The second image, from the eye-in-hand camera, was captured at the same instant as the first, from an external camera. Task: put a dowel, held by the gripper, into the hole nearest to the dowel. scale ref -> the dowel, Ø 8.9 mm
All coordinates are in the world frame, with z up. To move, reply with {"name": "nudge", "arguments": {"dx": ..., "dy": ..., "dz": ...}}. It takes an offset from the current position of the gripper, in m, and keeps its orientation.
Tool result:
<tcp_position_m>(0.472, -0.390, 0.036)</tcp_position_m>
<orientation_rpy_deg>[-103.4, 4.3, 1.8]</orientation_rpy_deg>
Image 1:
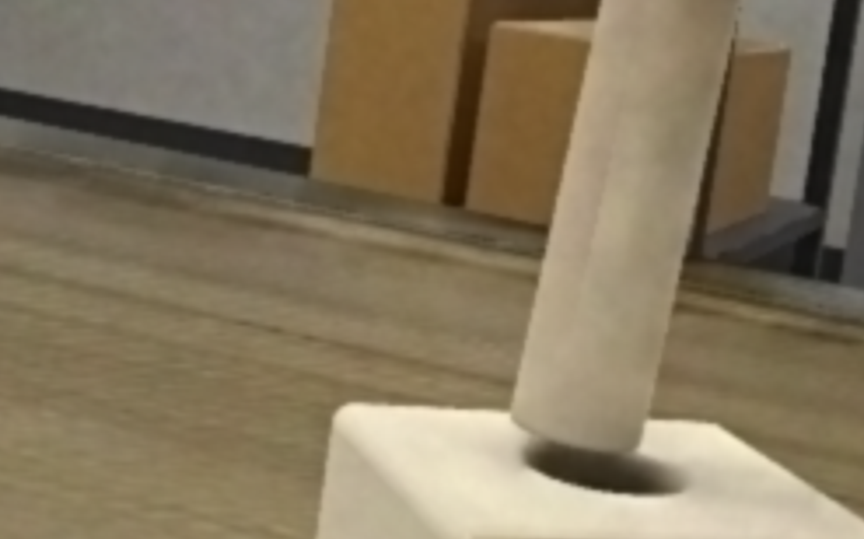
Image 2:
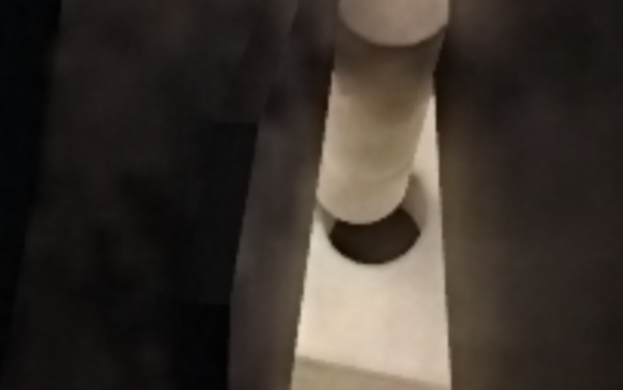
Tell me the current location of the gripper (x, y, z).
(0.472, -0.390, 0.036)

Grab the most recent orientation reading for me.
[-103.4, 4.3, 1.8]

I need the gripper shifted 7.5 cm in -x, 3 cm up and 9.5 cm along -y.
{"name": "nudge", "arguments": {"dx": -0.075, "dy": -0.095, "dz": 0.030}}

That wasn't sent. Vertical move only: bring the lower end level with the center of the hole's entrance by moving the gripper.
{"name": "nudge", "arguments": {"dx": 0.000, "dy": 0.000, "dz": -0.002}}
